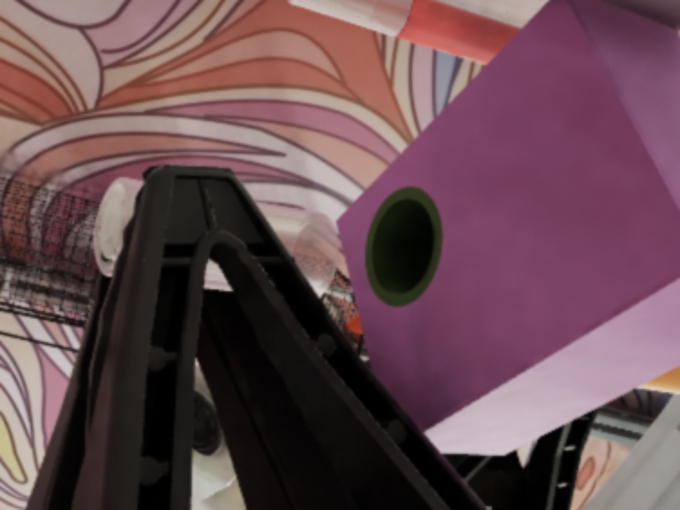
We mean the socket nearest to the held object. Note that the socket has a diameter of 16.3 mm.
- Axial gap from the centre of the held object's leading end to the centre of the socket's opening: 12 mm
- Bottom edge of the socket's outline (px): (393, 294)
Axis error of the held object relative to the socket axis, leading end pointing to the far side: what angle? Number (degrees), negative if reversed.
+1.6
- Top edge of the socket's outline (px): (409, 198)
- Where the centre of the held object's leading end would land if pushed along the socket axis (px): (370, 266)
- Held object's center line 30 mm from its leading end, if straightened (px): (149, 230)
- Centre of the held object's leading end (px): (312, 256)
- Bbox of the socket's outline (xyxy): [372, 198, 433, 294]
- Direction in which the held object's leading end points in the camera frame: [0.88, 0.15, 0.45]
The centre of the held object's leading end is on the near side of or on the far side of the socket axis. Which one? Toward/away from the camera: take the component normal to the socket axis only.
Far side
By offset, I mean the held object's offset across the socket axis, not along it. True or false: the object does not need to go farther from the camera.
True
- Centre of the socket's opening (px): (401, 246)
